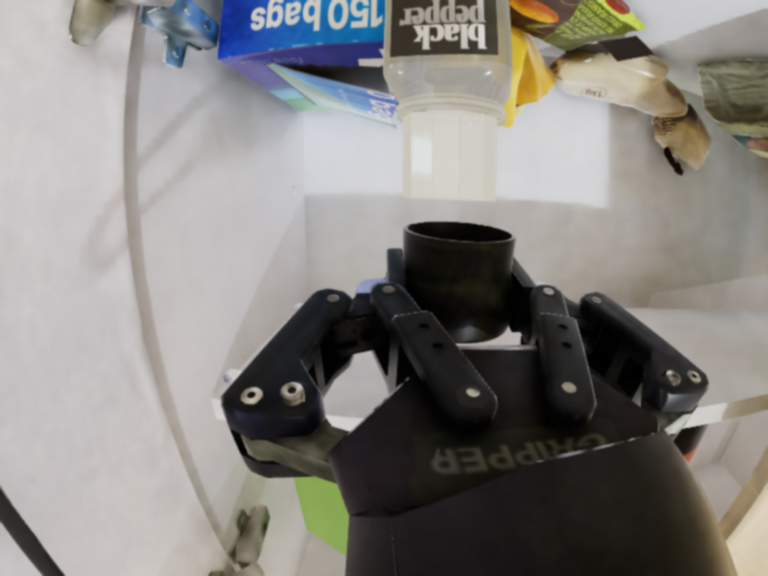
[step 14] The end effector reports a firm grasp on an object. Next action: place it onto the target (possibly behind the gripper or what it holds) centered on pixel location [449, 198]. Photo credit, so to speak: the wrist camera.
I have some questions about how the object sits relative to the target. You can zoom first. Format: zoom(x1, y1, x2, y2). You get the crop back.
zoom(380, 160, 580, 360)
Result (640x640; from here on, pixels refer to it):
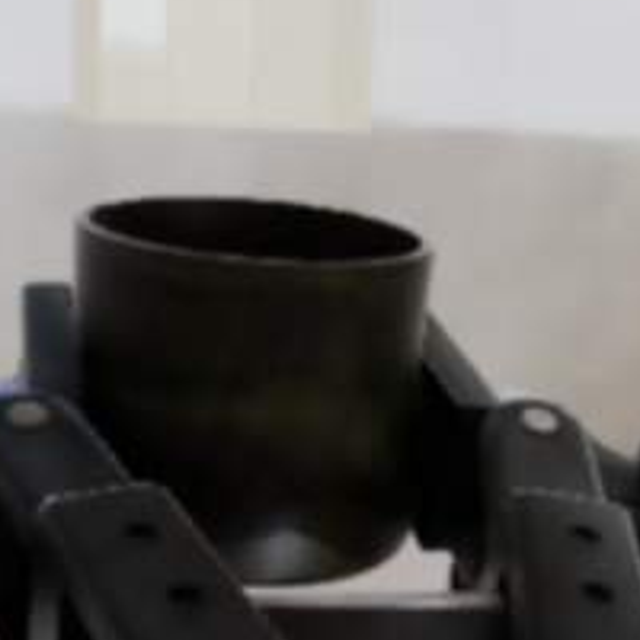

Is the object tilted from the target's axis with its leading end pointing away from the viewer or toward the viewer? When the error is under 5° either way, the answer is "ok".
ok

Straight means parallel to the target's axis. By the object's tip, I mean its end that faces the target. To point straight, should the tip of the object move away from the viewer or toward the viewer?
away

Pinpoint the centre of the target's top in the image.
(222, 122)

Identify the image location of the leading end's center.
(256, 223)

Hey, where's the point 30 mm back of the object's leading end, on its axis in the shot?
(239, 443)

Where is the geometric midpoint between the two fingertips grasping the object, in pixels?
(218, 338)

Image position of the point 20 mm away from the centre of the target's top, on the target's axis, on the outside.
(217, 264)

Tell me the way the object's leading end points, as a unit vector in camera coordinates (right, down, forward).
[0.01, -0.94, -0.34]

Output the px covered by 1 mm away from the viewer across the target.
0.2

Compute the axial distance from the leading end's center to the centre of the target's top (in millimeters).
12.4 mm

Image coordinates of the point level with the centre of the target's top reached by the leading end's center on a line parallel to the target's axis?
(259, 127)

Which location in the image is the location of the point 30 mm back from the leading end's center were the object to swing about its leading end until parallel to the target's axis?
(244, 447)
